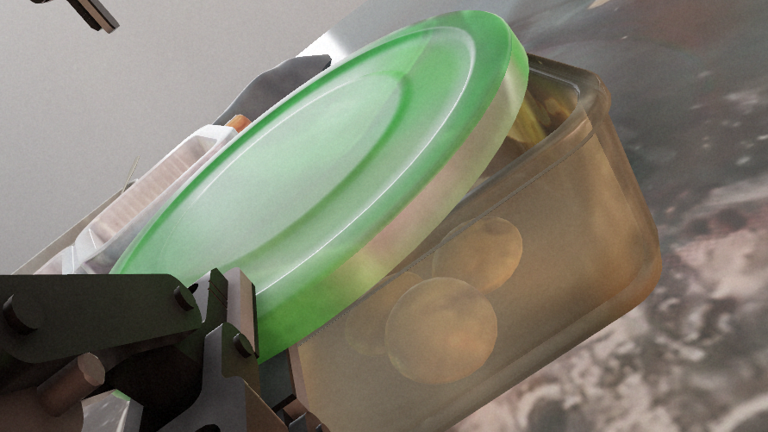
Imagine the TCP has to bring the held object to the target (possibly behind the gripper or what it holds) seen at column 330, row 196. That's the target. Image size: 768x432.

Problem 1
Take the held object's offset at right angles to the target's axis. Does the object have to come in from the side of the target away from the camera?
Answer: Yes

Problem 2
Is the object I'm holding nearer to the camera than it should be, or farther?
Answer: It's farther than it should be.

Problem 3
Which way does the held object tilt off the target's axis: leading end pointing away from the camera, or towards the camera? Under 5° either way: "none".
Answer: none
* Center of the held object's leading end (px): [291, 187]
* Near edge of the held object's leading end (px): [367, 291]
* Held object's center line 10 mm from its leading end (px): [276, 168]
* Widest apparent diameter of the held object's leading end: 535 px
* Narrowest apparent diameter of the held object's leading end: 184 px
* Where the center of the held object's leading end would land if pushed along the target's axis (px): [306, 205]
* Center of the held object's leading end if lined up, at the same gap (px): [315, 178]
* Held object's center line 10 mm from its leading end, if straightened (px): [276, 168]
